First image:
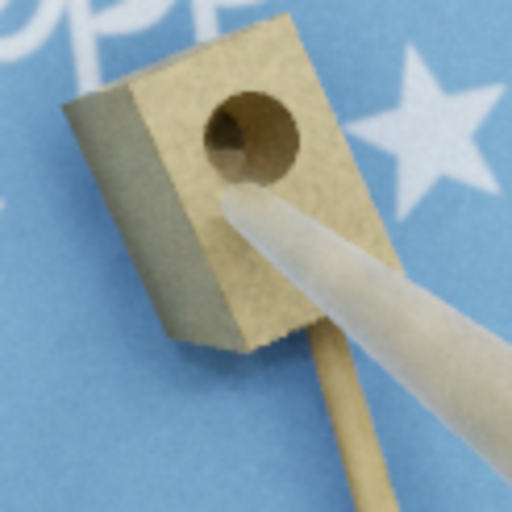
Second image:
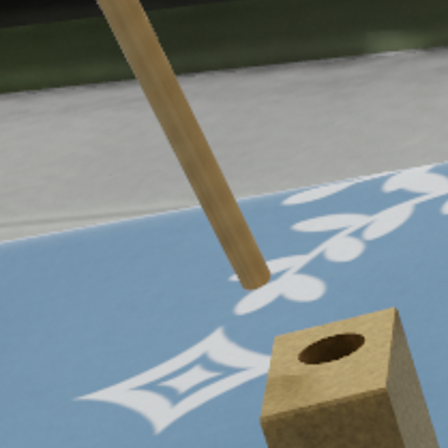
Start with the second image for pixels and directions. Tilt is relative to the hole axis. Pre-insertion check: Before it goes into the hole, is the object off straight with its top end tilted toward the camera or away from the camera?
Its top end is tilted 2.2° toward the camera.

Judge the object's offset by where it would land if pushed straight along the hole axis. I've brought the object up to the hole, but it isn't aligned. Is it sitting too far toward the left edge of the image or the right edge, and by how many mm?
The left edge, 6.6 mm

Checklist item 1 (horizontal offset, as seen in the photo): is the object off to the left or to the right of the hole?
Left

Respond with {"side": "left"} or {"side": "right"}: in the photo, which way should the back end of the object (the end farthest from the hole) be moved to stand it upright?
{"side": "right"}

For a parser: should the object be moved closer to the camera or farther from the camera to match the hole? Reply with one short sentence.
It should be moved farther from the camera.

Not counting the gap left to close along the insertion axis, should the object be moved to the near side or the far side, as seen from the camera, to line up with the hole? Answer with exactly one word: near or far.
far

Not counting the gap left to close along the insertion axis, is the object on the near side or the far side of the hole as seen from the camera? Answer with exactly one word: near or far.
near
